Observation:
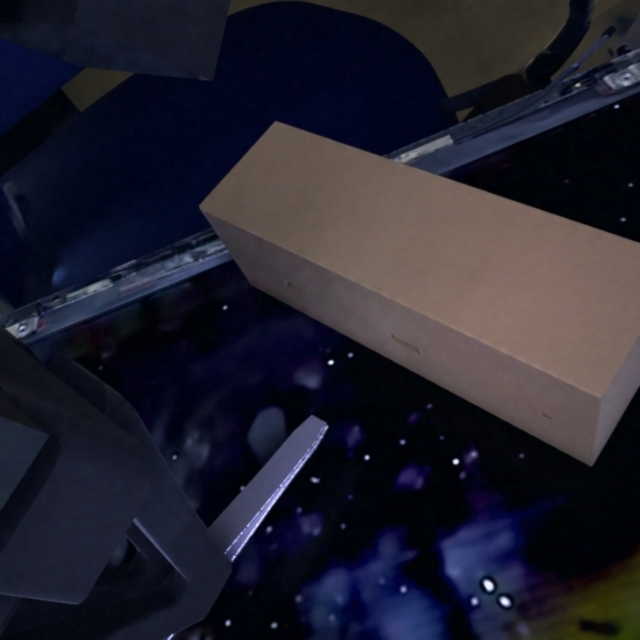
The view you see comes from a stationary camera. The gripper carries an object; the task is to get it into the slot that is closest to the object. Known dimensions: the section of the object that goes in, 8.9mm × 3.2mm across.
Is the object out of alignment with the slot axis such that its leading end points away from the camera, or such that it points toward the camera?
Away
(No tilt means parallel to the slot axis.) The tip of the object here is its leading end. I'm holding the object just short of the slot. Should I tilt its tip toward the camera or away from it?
Toward the camera.
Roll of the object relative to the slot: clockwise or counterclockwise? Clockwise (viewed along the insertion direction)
Counterclockwise
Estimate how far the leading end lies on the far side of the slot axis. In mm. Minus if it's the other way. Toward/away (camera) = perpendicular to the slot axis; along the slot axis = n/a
5.3
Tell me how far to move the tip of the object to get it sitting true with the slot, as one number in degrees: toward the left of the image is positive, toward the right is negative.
2.1°
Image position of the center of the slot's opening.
x=405, y=344
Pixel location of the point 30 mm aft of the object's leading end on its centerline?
x=247, y=511
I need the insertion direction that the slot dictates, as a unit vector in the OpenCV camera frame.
[0.59, -0.76, 0.27]
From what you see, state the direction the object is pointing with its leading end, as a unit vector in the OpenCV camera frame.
[0.61, -0.71, 0.34]
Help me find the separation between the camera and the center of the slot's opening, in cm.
18.0 cm
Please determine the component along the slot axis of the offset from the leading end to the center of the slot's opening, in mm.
30.0 mm
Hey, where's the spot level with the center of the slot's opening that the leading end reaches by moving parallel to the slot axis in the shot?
x=383, y=335
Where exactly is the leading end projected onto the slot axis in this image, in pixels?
x=341, y=432
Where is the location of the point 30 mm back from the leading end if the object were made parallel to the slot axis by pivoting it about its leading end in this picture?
x=250, y=514
